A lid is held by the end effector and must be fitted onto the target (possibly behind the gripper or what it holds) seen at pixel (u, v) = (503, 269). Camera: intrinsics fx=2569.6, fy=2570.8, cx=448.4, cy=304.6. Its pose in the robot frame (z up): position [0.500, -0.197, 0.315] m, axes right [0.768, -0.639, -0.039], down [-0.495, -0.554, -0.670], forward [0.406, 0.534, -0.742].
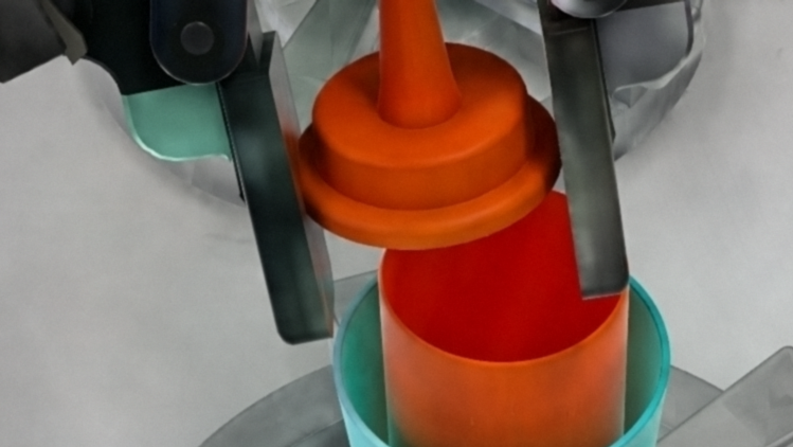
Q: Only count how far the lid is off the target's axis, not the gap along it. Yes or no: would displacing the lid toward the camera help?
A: No
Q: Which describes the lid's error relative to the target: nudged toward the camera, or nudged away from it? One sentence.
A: It's nudged toward the camera.
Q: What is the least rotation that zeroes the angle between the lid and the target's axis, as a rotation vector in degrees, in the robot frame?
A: [9, -3, 0]
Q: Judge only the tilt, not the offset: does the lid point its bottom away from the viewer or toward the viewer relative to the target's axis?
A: toward
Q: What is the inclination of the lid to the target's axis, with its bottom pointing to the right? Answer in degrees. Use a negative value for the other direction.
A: +3.1
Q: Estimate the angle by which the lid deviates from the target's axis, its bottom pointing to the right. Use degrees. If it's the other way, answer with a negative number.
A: +3.1
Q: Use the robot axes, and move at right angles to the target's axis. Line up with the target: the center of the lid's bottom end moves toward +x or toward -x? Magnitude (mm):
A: +x, 9.9 mm
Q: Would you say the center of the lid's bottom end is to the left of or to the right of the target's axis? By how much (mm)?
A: left, 9.6 mm
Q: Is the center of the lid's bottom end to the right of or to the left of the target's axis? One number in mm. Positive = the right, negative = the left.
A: -9.6
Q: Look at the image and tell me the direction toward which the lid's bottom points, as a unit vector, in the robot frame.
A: [-0.05, -0.15, -0.99]
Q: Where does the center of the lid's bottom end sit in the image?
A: (427, 167)
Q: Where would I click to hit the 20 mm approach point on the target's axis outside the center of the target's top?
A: (500, 168)
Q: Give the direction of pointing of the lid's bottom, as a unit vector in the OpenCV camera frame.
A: [0.10, 0.77, 0.63]
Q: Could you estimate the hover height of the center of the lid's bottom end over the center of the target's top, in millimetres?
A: 24.5 mm
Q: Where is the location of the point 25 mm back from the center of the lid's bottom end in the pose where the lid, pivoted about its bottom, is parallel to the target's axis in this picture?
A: (418, 25)
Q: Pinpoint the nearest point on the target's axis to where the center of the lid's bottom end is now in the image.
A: (499, 144)
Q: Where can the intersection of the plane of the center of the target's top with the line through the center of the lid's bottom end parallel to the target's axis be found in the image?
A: (435, 292)
